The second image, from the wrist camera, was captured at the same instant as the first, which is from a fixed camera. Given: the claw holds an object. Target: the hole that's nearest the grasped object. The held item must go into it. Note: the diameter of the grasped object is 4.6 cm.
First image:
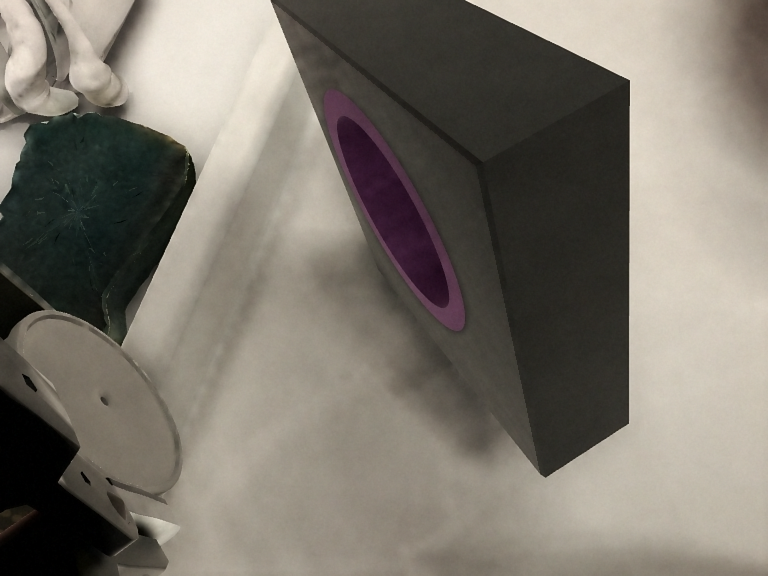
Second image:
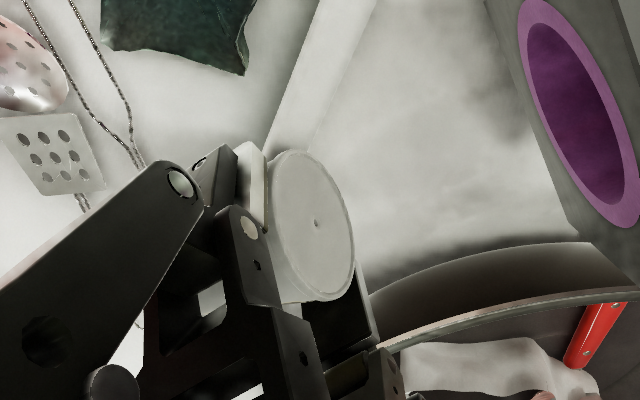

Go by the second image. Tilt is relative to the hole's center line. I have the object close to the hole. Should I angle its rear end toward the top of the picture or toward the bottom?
Bottom
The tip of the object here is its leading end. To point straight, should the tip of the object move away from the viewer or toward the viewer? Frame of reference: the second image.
away
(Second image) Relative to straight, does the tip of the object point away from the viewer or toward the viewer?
toward
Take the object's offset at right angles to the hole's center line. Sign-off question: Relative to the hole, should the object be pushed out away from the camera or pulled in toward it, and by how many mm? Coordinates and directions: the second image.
In toward the camera, 5 mm
